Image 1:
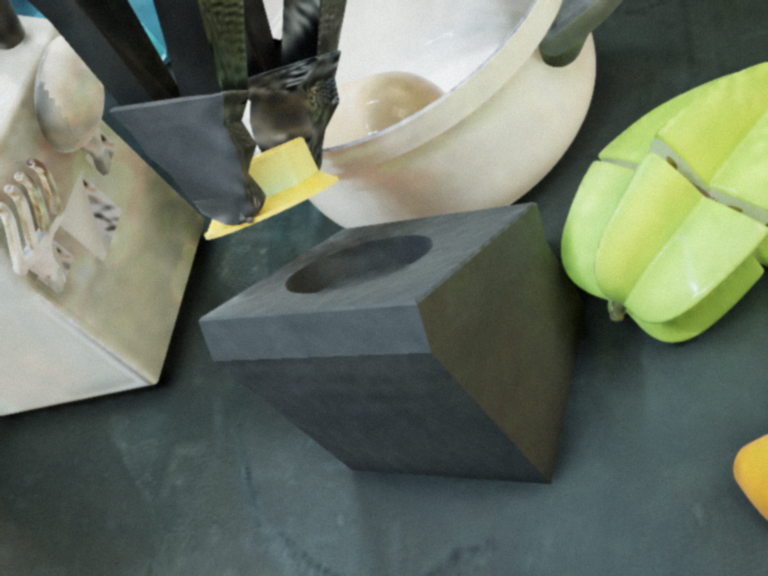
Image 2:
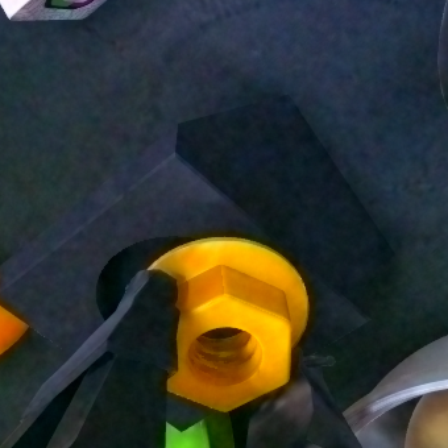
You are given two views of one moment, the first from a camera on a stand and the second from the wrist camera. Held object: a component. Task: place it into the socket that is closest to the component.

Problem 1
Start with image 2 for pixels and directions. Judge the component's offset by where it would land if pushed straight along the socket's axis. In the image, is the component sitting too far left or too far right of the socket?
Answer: Right

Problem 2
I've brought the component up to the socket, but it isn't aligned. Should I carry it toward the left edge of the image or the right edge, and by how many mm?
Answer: The left edge, 9 mm

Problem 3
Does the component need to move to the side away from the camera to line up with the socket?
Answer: Yes

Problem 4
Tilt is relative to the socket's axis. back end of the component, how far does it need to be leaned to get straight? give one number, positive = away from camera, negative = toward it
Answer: +6°

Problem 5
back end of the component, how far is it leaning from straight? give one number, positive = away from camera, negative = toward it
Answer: -6°

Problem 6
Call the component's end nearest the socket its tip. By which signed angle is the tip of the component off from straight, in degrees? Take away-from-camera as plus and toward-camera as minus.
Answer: +6°

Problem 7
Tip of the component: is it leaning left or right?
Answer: Left.

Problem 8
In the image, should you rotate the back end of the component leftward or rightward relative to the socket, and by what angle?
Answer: Leftward, 5°
